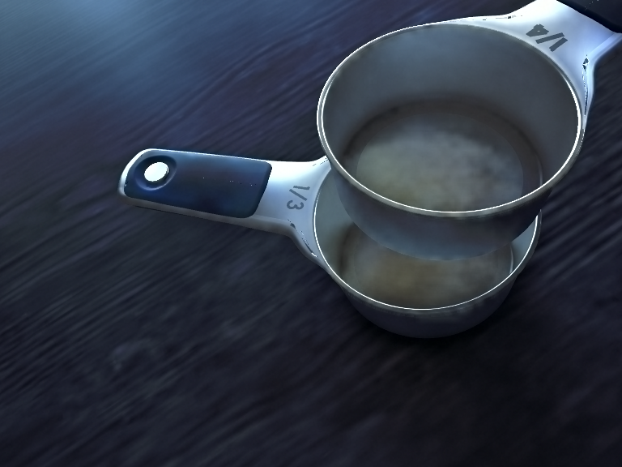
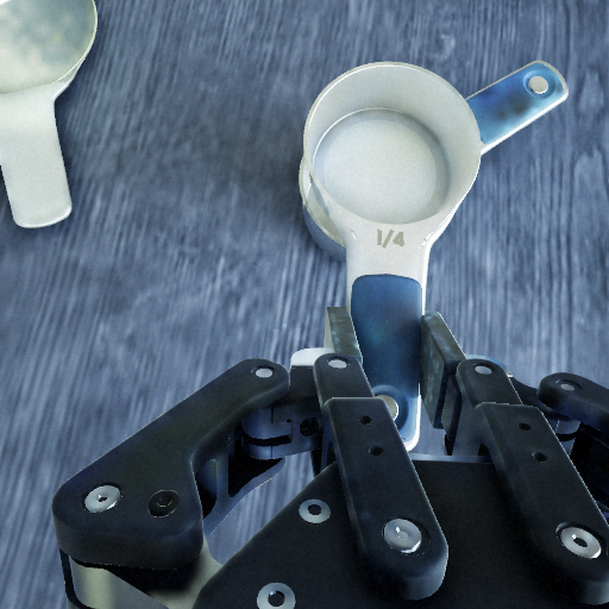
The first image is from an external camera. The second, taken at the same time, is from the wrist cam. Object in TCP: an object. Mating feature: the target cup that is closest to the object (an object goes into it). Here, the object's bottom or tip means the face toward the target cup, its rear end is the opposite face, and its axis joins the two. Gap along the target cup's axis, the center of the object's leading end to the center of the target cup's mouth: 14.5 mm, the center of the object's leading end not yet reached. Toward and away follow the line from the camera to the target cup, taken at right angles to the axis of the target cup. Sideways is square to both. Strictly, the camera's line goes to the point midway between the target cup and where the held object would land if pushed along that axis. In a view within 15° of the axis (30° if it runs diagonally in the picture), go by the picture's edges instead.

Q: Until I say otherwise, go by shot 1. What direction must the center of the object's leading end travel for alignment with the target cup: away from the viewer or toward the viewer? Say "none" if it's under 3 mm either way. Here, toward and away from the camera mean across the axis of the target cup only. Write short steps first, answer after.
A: Shot 1: bottom at (437, 174), target cup at (420, 208)
Shot 2: bottom at (379, 173), target cup at (378, 180)
Let g be the gap along the axis, d the offset away from shot 1's camera, and s the offset to the right in shot 1
s ≈ 5.1 mm
In shot 1 it looks 8.8 mm out along the axis: 0.56 g + 0.83 d - 0.02 s = 8.8
In shot 2 it looks 2.8 mm out along the axis: 0.5 g - 0.27 d - 0.82 s = 2.8
Solving: g = 14.5 mm, d = 1.0 mm
Answer: none
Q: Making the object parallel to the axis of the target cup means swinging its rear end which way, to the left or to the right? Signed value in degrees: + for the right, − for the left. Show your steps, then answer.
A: Bottom at (437, 174)
20 mm back along its center line: (444, 122)
If it were straight, that would be at (436, 123)
The difference has a component of 7.9 px to the right
At about 4.3 px/mm, that's 7.9 / 4.3 = 1.8 mm
Its rear end leans asin(1.8 / 20) = 5° that way, so its bottom points to the left
Answer: -5
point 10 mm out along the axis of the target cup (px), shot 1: (419, 188)
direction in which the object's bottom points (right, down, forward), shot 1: [0.11, 0.53, 0.84]
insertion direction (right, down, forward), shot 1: [0.20, 0.52, 0.83]
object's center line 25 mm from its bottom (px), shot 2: (393, 142)
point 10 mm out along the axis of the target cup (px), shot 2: (383, 169)
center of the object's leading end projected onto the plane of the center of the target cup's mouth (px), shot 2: (371, 189)
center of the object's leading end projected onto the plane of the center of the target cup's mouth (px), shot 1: (438, 204)
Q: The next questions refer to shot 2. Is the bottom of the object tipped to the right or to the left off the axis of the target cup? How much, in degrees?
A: right, 1°
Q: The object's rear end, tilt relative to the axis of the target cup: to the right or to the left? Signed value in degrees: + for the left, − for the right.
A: +1
